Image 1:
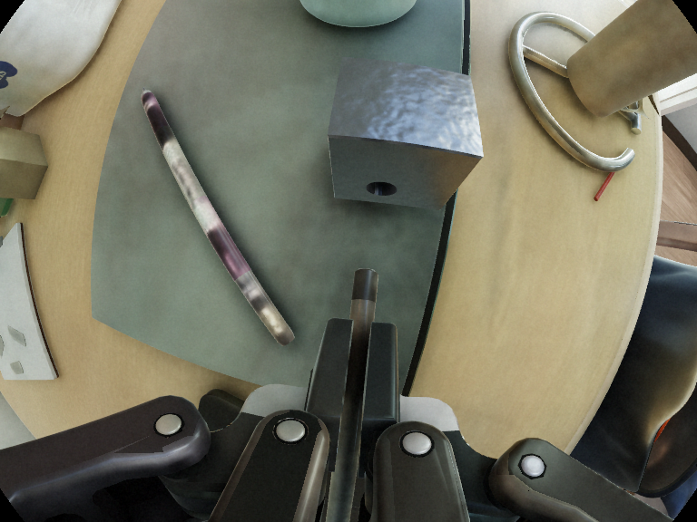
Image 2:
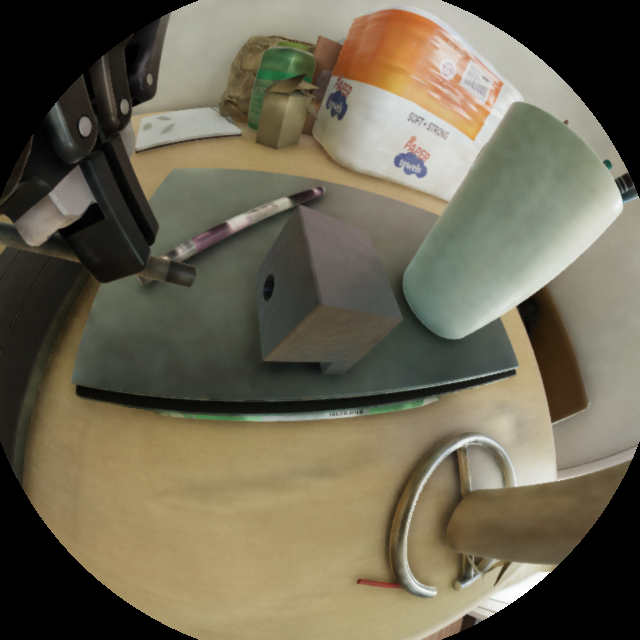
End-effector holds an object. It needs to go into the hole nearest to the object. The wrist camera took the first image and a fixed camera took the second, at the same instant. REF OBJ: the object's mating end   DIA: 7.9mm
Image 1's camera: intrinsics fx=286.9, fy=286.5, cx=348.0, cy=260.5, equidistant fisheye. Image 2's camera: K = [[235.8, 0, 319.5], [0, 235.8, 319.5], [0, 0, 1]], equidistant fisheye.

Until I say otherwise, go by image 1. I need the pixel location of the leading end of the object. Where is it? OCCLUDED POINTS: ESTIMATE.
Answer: [366, 270]

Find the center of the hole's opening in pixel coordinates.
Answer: [381, 189]

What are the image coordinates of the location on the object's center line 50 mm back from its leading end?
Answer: [349, 426]

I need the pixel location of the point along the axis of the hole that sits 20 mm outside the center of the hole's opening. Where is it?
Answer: [376, 246]

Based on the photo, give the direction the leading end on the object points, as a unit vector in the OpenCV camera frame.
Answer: [0.11, -0.94, 0.32]

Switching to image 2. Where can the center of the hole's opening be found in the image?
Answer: [268, 287]

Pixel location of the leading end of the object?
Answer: [194, 277]

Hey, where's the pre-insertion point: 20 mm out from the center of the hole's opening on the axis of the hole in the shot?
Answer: [216, 278]

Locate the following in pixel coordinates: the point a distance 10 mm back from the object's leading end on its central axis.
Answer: [168, 271]

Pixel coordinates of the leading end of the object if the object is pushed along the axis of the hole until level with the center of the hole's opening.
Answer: [263, 288]

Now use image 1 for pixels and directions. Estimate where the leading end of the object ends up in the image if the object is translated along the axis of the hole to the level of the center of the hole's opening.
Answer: [373, 193]

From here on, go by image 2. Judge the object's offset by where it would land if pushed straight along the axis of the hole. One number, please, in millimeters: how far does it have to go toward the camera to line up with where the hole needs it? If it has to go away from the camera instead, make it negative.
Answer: +4.9 mm

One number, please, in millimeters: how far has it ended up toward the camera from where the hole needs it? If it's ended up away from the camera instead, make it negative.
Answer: -4.9 mm

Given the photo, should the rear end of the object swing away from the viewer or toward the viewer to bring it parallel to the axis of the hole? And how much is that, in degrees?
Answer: Away, 5.7 deg

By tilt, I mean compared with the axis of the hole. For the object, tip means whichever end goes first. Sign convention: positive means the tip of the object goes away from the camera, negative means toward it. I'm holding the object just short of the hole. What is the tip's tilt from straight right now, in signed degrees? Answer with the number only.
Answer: 5.7

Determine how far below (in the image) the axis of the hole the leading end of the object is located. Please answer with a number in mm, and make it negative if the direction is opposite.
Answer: 0.9

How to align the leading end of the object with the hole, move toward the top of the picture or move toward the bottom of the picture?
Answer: Up
